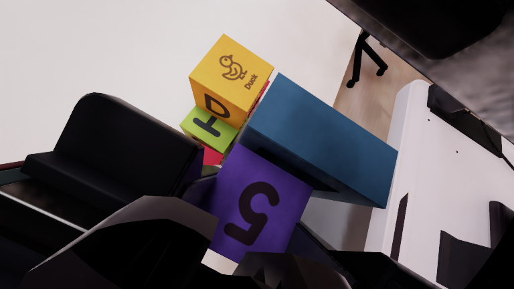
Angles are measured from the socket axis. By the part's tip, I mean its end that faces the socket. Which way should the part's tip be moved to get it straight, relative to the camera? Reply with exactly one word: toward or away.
away

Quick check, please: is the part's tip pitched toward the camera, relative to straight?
Yes

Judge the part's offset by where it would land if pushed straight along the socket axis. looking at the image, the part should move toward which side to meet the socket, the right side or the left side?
the right side

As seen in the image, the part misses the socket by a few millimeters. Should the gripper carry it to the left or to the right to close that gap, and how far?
To the right, 13.0 mm
